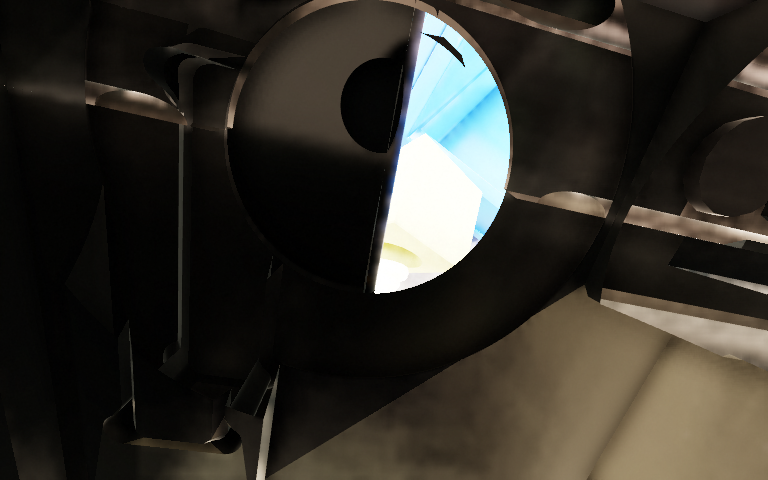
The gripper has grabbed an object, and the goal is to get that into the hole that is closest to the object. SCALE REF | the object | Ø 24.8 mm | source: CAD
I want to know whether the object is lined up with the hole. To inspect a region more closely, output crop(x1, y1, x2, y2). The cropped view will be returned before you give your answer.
crop(330, 180, 470, 320)
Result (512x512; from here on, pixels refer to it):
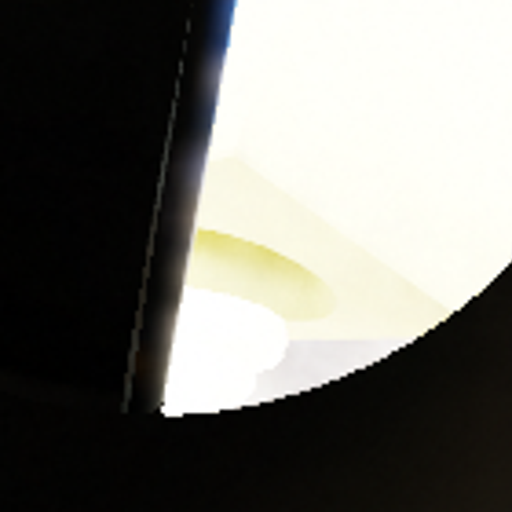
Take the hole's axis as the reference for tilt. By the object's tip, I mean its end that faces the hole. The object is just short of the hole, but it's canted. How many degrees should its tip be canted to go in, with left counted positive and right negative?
-10°
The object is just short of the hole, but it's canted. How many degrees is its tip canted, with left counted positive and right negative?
+10°
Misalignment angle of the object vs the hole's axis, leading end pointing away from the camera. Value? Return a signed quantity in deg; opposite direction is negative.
-2
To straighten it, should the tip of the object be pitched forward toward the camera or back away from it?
The tip should be pitched back away from the camera.
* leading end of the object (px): [191, 312]
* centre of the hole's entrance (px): [234, 276]
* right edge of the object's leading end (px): [286, 328]
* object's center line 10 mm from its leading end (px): [179, 390]
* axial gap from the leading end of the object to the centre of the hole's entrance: 6.3 mm
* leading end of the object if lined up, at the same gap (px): [218, 321]
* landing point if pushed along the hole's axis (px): [207, 268]
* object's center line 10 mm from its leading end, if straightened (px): [165, 386]
